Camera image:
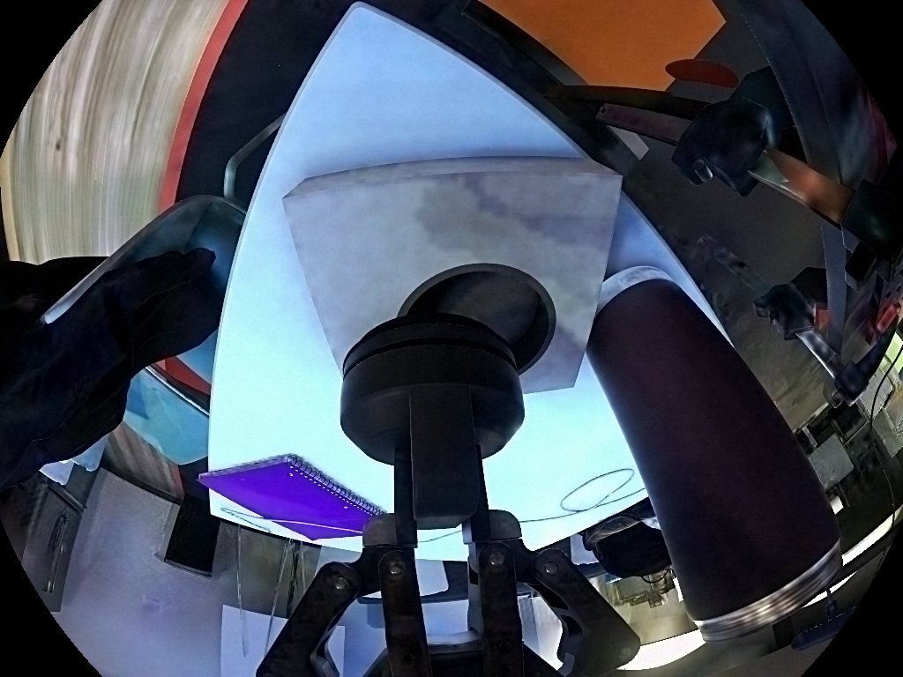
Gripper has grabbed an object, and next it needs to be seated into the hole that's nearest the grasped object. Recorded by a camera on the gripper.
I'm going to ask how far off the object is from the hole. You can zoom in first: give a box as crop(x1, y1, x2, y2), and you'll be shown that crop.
crop(130, 160, 640, 670)
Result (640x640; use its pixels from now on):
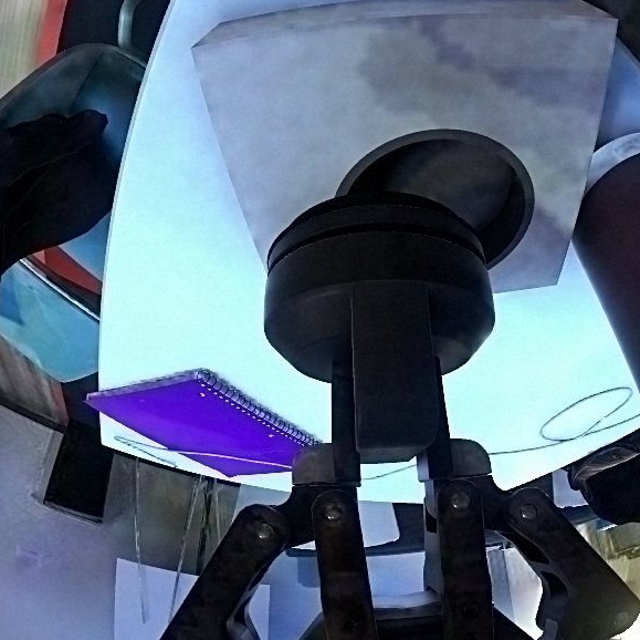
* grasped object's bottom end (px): [375, 254]
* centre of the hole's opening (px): [435, 221]
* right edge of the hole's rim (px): [525, 208]
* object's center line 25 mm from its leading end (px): [379, 316]
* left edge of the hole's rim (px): [342, 234]
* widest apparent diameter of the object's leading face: 188 px
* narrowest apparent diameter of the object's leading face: 107 px
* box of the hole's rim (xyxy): [341, 139, 525, 282]
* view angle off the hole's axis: 42°
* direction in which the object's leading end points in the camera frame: [-0.09, -0.79, 0.61]
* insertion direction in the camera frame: [-0.09, -0.66, 0.75]
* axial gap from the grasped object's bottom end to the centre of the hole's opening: 0.0250 m
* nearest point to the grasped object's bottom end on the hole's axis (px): [444, 263]
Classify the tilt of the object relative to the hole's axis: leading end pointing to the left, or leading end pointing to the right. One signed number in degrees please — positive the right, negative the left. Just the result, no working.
1
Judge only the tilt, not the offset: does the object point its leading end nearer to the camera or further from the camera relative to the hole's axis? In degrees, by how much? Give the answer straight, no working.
nearer, 11°
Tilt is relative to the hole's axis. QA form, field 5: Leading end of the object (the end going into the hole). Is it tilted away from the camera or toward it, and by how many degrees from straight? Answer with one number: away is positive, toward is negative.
-11°
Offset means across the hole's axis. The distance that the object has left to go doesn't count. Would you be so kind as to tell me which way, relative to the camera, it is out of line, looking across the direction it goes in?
Toward the camera
